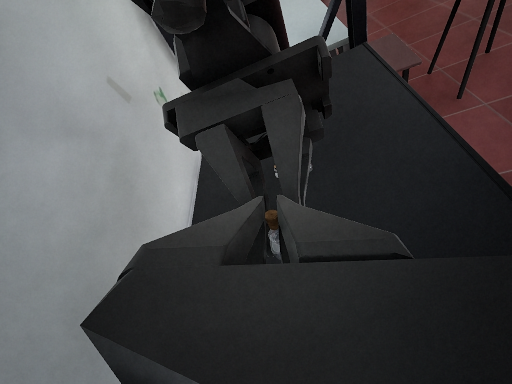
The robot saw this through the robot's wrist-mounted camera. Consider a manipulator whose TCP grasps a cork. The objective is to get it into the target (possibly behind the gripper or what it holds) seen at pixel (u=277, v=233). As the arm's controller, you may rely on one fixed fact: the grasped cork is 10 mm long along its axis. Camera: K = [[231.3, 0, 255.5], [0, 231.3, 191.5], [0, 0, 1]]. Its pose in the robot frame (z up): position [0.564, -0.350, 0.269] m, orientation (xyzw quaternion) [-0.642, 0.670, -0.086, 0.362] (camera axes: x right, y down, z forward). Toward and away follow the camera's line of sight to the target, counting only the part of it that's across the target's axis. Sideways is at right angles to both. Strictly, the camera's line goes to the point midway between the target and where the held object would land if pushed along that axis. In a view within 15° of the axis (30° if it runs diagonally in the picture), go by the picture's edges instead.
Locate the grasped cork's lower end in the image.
(275, 227)
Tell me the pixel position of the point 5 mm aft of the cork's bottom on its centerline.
(273, 220)
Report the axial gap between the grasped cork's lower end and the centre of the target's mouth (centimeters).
0.11
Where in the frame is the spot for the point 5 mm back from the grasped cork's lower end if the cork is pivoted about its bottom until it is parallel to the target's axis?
(272, 222)
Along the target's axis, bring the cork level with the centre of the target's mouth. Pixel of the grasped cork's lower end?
(275, 228)
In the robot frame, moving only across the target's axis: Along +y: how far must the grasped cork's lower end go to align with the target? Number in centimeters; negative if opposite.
-0.09
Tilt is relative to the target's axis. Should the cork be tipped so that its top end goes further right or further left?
left
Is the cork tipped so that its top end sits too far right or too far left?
right
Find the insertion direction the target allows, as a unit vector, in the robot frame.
[0.00, 0.00, -1.00]
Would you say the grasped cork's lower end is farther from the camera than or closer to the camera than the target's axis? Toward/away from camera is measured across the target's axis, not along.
Farther
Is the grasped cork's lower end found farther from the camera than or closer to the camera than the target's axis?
Farther
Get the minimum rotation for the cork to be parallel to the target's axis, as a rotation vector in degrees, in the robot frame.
[-4, -14, 0]
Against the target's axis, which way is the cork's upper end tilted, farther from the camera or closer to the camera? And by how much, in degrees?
10° farther
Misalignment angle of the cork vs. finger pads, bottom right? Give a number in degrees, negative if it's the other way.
10
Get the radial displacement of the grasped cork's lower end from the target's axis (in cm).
0.30
